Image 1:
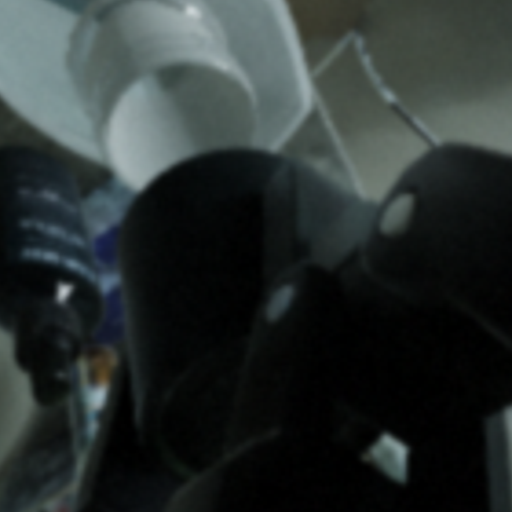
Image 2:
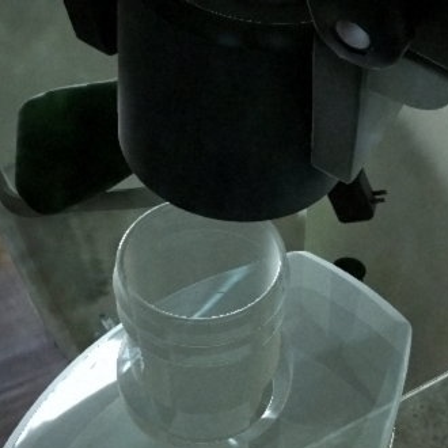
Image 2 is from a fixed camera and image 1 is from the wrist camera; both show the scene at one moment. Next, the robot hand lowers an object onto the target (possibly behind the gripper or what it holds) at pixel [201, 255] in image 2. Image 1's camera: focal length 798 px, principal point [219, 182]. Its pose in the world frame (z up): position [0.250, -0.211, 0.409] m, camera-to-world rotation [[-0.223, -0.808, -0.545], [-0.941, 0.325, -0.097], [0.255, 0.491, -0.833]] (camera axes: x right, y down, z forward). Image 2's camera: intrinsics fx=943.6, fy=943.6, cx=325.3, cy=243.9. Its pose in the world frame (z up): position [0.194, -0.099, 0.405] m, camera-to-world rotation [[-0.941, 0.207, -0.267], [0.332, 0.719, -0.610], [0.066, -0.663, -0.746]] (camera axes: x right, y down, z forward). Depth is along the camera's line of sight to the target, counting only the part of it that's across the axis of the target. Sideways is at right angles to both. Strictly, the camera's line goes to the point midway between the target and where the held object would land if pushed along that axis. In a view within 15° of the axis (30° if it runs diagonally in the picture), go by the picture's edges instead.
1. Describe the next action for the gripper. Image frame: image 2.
Swing the object's rear end 5 degrees to the left and 5 degrees further from the camera, pivoting on its leading end. Move the object 7 mm to the left. Then slide it straight on.
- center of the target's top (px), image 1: [182, 133]
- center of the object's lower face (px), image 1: [226, 240]
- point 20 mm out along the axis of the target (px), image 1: [204, 178]
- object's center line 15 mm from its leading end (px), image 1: [241, 295]
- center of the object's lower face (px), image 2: [235, 134]
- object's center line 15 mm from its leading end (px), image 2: [243, 72]
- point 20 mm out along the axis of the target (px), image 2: [198, 185]
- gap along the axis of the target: 31 mm
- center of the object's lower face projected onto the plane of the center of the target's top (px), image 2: [236, 248]
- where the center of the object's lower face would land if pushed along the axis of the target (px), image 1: [189, 161]
